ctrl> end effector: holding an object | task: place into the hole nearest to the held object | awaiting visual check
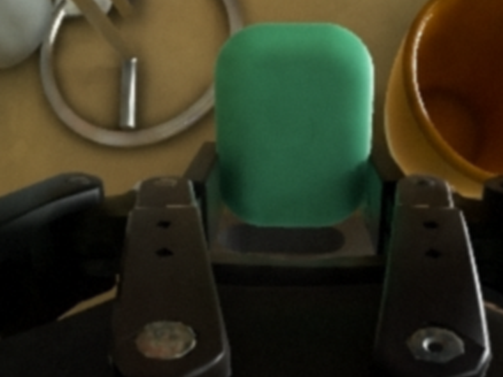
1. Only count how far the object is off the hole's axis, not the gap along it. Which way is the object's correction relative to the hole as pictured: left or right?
Left

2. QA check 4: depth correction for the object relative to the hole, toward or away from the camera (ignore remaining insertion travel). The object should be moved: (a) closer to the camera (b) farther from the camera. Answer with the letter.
b

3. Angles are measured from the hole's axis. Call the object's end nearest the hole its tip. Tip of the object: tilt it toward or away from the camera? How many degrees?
Toward, 3°

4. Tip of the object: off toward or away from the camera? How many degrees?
Away, 3°

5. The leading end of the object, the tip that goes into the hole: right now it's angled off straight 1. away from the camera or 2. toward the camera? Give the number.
1
